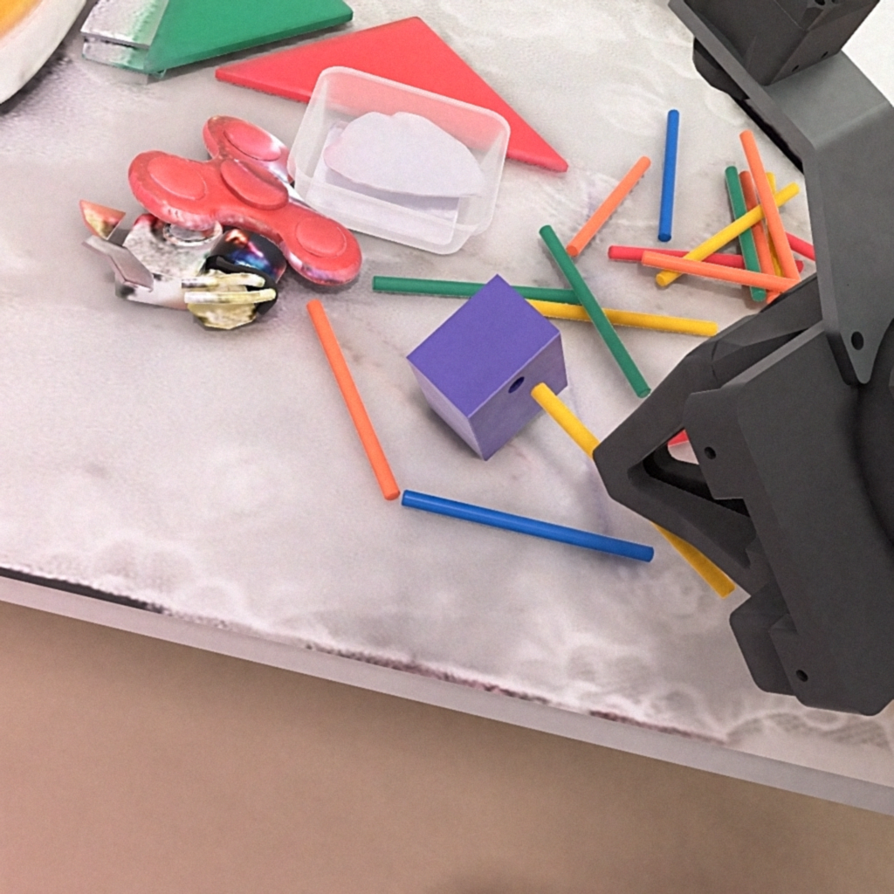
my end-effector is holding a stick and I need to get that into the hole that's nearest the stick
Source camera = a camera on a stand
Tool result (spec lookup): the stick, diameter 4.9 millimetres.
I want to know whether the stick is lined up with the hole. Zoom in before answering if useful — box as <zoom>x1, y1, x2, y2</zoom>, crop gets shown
<zoom>500, 340, 620, 460</zoom>
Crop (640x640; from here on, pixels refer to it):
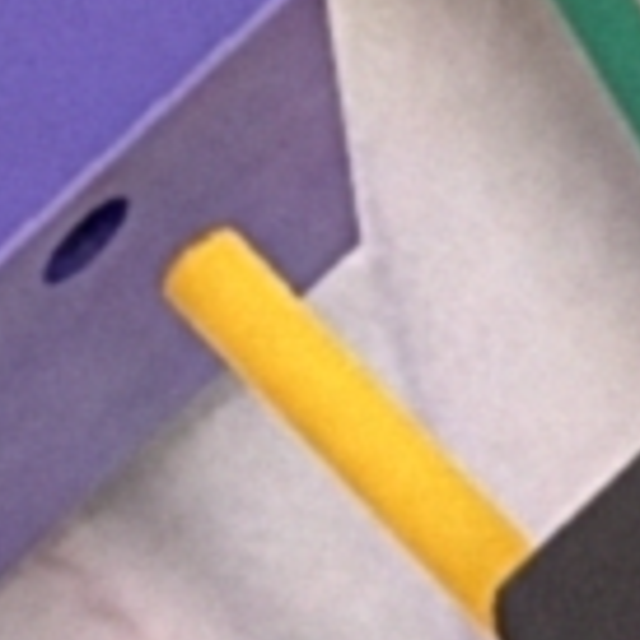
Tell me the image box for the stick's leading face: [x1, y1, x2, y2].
[158, 224, 228, 290]
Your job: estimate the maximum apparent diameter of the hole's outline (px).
118 px
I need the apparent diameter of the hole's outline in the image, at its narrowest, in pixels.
37 px
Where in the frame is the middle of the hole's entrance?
(86, 240)
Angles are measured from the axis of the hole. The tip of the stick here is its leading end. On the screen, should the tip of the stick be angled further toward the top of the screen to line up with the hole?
No
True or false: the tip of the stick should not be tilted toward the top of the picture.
True
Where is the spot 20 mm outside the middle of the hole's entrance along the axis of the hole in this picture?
(358, 499)
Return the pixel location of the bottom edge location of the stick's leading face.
(159, 290)
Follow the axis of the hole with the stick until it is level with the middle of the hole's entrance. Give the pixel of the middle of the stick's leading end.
(132, 200)
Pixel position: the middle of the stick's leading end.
(193, 257)
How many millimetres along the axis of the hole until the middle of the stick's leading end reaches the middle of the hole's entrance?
4.5 mm
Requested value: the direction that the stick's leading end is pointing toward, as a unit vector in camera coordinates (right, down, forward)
[-0.64, -0.72, 0.27]
